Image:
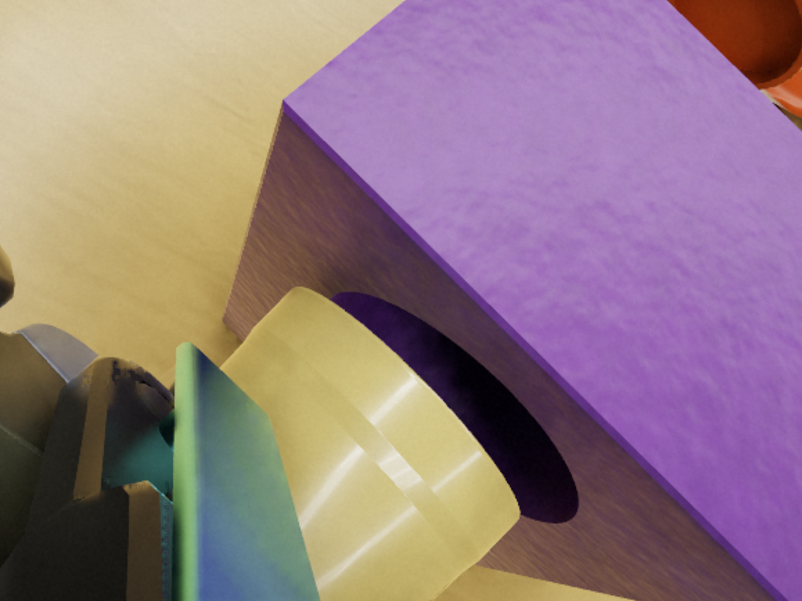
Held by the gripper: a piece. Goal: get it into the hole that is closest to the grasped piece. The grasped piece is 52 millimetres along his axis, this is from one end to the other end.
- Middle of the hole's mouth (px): [441, 411]

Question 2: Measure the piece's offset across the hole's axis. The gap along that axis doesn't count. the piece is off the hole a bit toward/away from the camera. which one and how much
toward, 6.3 mm

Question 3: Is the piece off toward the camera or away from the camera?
toward the camera
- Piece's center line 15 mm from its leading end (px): [324, 479]

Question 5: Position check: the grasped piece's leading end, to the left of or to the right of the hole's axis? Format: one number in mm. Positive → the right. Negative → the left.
-5.3

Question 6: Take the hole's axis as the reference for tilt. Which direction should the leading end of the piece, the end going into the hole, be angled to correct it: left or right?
left

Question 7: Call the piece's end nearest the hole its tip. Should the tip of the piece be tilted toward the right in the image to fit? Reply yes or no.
no
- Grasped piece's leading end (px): [400, 403]
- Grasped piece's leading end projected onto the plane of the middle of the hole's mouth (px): [423, 377]

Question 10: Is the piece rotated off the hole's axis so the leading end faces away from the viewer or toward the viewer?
Toward

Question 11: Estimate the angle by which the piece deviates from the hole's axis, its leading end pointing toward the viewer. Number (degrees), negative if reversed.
6
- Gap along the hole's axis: 5.3 mm
